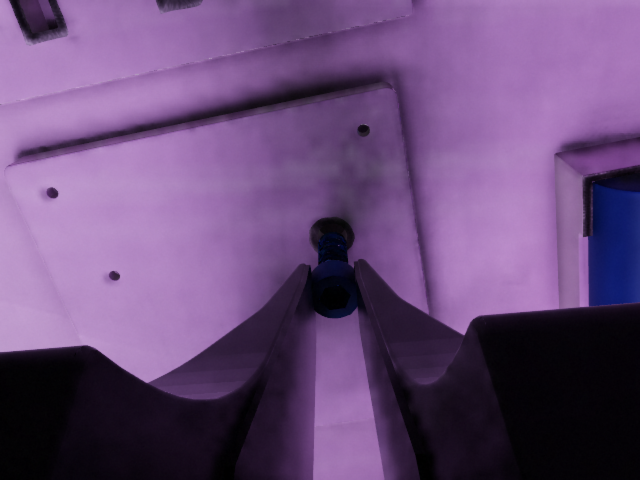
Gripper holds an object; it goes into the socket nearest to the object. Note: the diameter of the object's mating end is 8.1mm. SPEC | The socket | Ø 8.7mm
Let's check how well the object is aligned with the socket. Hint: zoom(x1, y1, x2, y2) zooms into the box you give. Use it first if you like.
zoom(290, 200, 400, 310)
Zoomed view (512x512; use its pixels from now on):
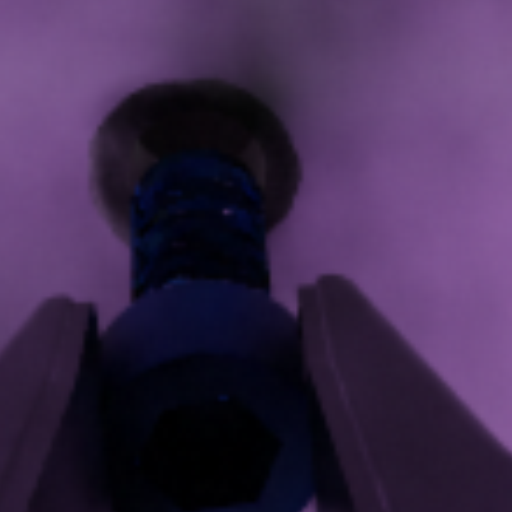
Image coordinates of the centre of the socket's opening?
(196, 173)
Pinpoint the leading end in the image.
(197, 203)
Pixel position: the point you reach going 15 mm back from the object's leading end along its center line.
(202, 327)
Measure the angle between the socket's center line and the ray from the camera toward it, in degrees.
25
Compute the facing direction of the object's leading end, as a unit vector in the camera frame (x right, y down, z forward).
[0.00, -0.46, 0.89]
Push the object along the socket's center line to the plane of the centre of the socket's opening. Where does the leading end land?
(196, 177)
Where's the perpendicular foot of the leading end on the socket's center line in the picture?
(197, 198)
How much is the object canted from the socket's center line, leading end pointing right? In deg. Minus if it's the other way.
-1
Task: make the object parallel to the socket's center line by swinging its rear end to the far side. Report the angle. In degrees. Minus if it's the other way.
-2
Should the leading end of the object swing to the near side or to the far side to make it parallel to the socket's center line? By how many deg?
2° to the far side
